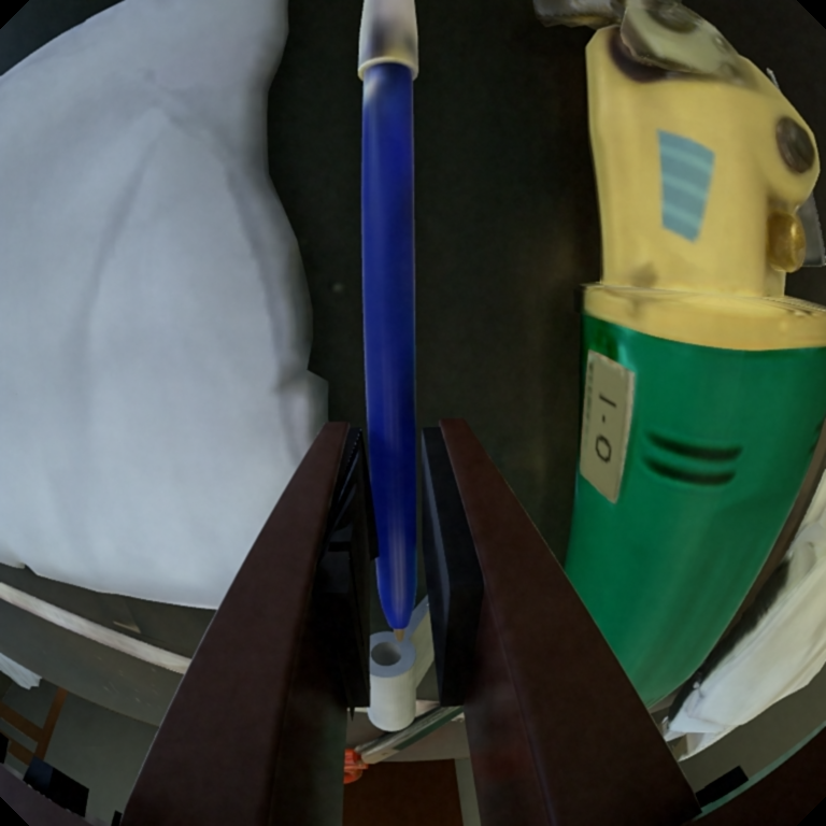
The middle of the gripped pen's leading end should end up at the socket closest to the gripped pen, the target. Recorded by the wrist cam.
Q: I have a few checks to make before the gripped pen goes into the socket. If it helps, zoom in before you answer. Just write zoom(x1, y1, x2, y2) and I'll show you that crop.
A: zoom(320, 550, 540, 770)
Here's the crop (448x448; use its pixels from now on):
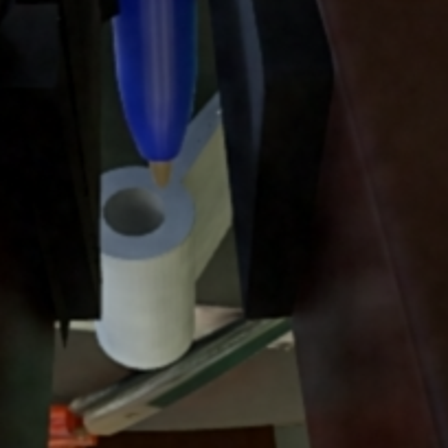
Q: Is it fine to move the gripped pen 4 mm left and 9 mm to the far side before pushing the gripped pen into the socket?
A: Not yet. Tilt the gripped pen's back end 3° to the near side, pivoting on its leading end. Then make that move, and push it straight in.
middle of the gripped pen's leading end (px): [162, 190]
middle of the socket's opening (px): [134, 211]
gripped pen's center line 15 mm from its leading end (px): [158, 105]
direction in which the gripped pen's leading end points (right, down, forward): [0.01, 0.96, 0.30]
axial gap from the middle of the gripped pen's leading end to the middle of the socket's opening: 17 mm
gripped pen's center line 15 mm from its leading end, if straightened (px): [159, 111]
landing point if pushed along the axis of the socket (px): [165, 260]
